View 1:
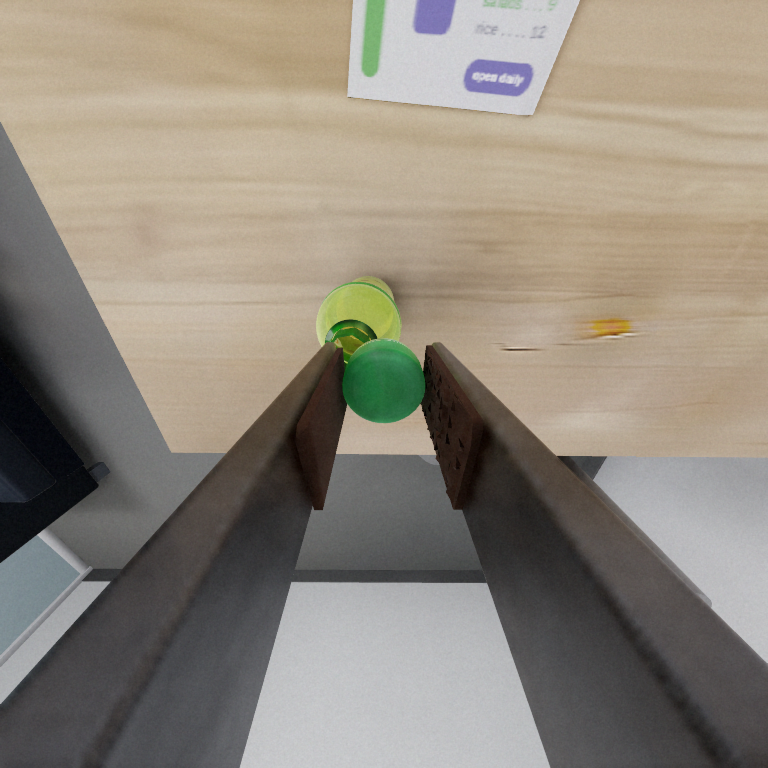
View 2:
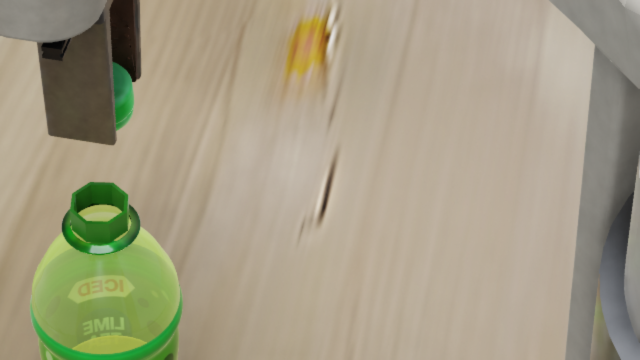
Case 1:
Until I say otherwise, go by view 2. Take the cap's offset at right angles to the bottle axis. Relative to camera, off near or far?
Far

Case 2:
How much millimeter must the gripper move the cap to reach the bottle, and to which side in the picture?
2 mm to the left
